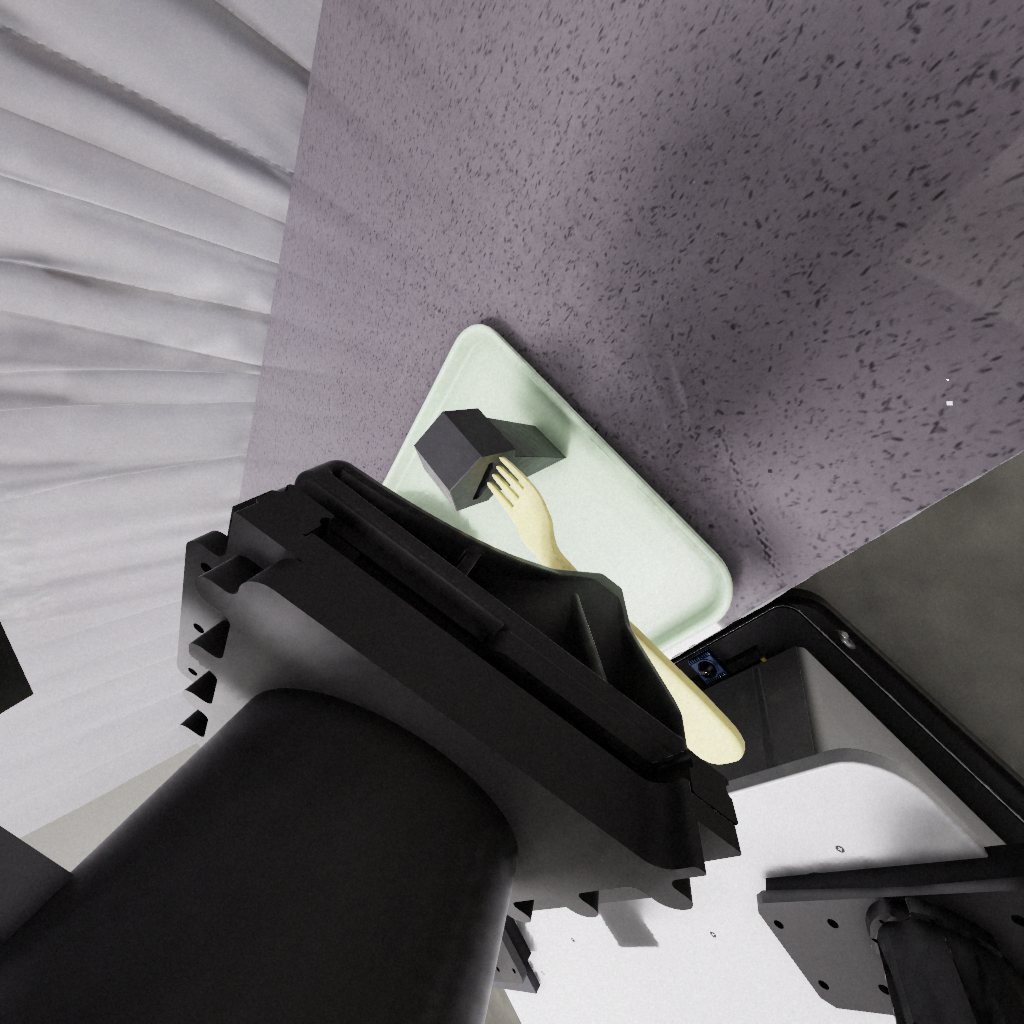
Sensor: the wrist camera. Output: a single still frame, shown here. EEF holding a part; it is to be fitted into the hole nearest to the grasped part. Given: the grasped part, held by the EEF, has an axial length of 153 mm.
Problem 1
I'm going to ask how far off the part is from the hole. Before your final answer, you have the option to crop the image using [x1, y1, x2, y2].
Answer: [380, 370, 600, 590]
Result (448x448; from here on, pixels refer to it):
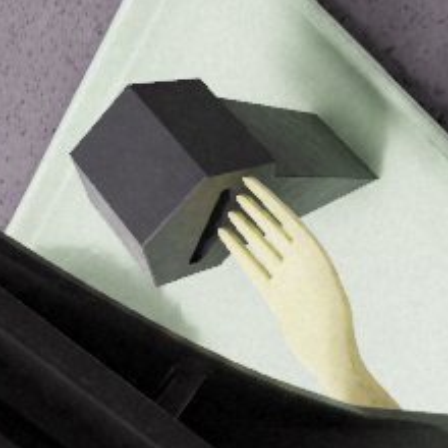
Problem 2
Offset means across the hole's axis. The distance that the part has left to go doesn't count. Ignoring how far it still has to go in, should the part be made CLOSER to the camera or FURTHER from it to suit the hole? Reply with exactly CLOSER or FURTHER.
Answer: FURTHER
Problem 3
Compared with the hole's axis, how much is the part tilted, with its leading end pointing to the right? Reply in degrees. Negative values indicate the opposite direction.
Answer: 0
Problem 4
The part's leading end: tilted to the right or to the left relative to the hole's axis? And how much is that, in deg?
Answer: 0°
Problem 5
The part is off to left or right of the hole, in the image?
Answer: Right
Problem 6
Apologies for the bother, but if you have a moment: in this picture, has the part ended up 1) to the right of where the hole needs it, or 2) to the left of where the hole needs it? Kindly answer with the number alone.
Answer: 1
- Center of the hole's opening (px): (214, 226)
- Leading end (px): (234, 203)
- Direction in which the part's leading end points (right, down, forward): [-0.62, -0.72, 0.33]
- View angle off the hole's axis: 64°
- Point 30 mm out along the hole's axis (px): (284, 309)
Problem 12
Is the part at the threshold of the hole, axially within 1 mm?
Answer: Yes
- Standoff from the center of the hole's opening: 0.7 mm
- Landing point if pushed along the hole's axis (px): (232, 201)
